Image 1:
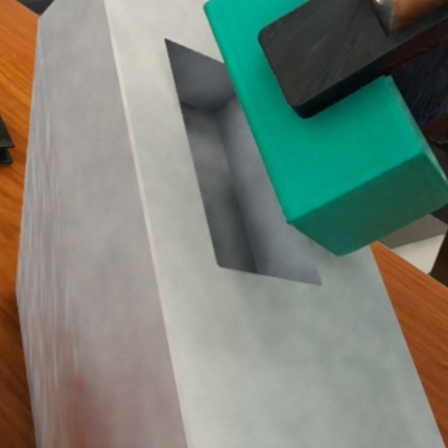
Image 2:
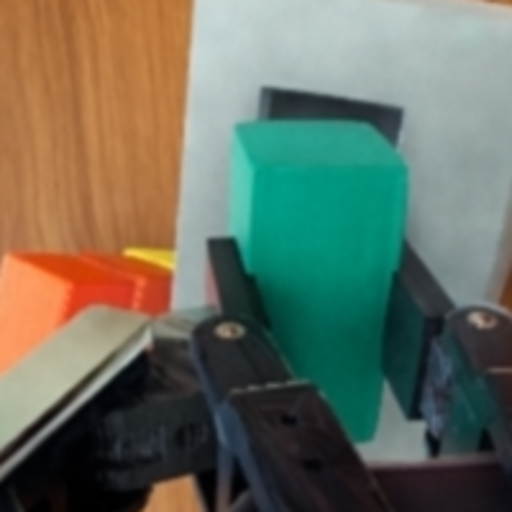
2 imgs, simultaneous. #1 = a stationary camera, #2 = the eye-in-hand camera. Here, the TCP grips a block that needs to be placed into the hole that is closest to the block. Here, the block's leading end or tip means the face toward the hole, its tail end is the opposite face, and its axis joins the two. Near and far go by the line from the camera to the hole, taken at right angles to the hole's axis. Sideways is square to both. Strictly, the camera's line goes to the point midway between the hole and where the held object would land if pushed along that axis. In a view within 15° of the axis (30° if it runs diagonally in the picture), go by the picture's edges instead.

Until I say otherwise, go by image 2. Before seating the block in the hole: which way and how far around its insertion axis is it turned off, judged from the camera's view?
counterclockwise 4.1°
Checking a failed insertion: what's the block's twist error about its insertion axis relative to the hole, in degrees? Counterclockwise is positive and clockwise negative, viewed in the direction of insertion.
4.1°
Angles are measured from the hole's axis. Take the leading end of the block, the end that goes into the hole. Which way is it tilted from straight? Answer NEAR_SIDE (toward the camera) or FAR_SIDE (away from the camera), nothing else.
FAR_SIDE
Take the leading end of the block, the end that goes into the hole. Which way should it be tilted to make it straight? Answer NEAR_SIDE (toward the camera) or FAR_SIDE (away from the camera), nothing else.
NEAR_SIDE
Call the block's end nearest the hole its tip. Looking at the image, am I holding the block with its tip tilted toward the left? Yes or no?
Yes
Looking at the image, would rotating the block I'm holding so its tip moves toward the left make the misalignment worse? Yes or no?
Yes
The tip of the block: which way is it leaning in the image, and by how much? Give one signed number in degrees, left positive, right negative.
17.8°
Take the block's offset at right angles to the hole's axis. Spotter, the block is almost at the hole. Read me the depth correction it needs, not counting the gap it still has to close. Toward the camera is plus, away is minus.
+1.6 mm
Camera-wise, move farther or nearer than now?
Nearer
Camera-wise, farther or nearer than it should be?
Farther
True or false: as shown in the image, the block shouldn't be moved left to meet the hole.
True
